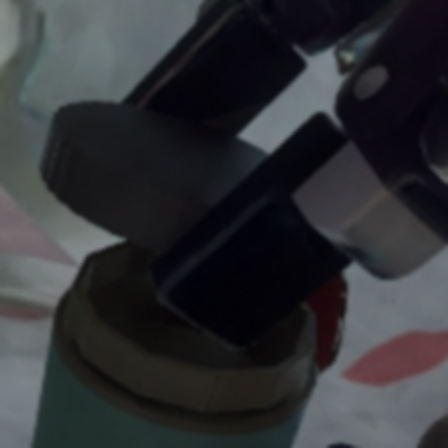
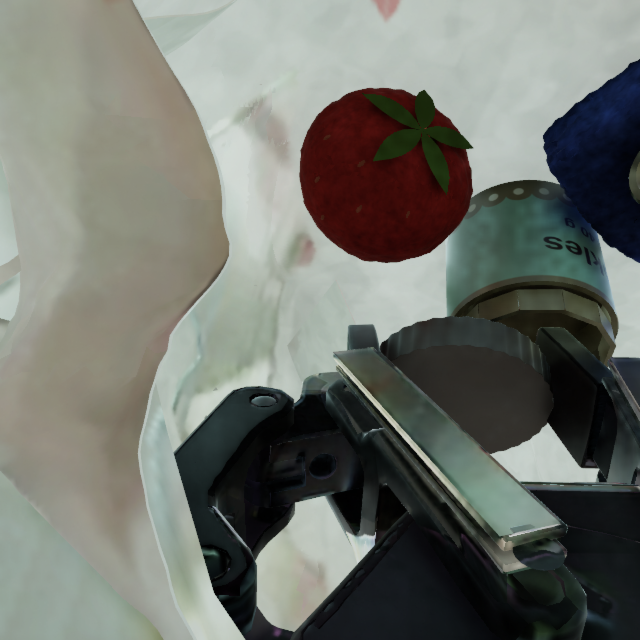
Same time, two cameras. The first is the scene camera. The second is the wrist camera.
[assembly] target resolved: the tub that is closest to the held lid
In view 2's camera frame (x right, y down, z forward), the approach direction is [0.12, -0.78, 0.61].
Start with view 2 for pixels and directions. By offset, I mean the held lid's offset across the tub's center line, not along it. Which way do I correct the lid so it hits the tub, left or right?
right

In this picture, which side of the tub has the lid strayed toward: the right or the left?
It has strayed toward the left.

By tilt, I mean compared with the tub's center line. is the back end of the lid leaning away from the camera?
no

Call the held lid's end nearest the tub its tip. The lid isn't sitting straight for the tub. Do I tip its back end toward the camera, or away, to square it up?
Away
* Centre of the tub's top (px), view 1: (196, 298)
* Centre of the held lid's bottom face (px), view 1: (167, 201)
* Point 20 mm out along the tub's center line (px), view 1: (224, 192)
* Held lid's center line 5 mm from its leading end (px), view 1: (176, 176)
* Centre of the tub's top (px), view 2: (532, 357)
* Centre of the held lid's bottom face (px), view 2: (456, 377)
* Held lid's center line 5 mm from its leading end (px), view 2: (456, 392)
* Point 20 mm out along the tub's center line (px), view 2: (539, 420)
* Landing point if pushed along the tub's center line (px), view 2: (456, 354)
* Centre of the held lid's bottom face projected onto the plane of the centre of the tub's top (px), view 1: (159, 239)
